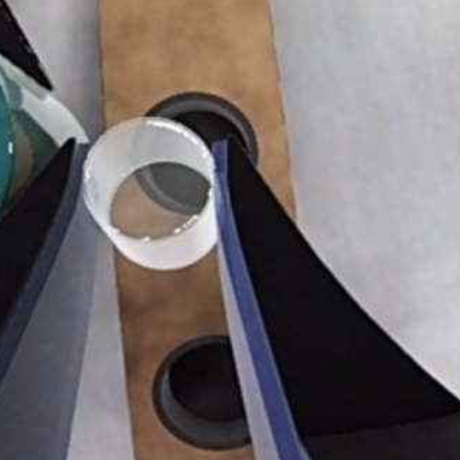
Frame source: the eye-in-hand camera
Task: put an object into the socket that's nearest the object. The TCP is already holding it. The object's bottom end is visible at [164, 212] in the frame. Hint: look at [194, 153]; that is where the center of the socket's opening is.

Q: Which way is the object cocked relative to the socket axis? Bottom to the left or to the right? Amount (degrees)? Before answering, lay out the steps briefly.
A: Bottom at [164, 212]
20 mm back along its center line: [151, 186]
If it were straight, that would be at [150, 213]
The difference has a component of 0.3 px to the right
At about 6.76 px/mm, that's 0.3 / 6.76 = 0.0 mm
Its back end leans asin(0.0 / 20) = 0° that way
Answer: 0°
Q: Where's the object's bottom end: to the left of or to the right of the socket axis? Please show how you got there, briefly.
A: Bottom at [164, 212], socket at [194, 153]
Gap along the axis ≈ 15.2 mm
Pushed straight in, it lands at [172, 212]
Its miss has a component of 21.0 px to the left
Scale that way ≈ 5.14 px/mm
Offset = 21.0 / 5.14 = 4.1 mm
Answer: left
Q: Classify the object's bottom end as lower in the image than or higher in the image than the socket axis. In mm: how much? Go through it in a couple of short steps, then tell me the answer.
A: Bottom at [164, 212], socket at [194, 153]
Gap along the axis ≈ 15.2 mm
Pushed straight in, it lands at [172, 212]
Its miss has a component of 58.8 px toward the bottom of the picture
Scale that way ≈ 4.96 px/mm
Offset = 58.8 / 4.96 = 11.9 mm
Answer: 11.9 mm lower
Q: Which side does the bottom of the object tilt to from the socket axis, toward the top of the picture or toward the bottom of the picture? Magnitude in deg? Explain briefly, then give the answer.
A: Bottom at [164, 212]
20 mm back along its center line: [151, 186]
If it were straight, that would be at [150, 213]
The difference has a component of 27.6 px toward the top of the picture
At about 6.53 px/mm, that's 27.6 / 6.53 = 4.2 mm
Its back end leans asin(4.2 / 20) = 12° that way, so its bottom points toward the bottom of the picture
Answer: 12° down
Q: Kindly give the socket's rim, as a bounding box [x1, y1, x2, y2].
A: [138, 100, 249, 207]
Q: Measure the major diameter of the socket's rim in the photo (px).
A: 111
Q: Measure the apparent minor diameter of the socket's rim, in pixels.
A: 106
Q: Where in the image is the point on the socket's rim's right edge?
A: [249, 152]
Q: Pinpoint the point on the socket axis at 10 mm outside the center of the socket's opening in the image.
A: [190, 149]
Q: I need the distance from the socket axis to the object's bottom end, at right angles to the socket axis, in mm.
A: 12.5
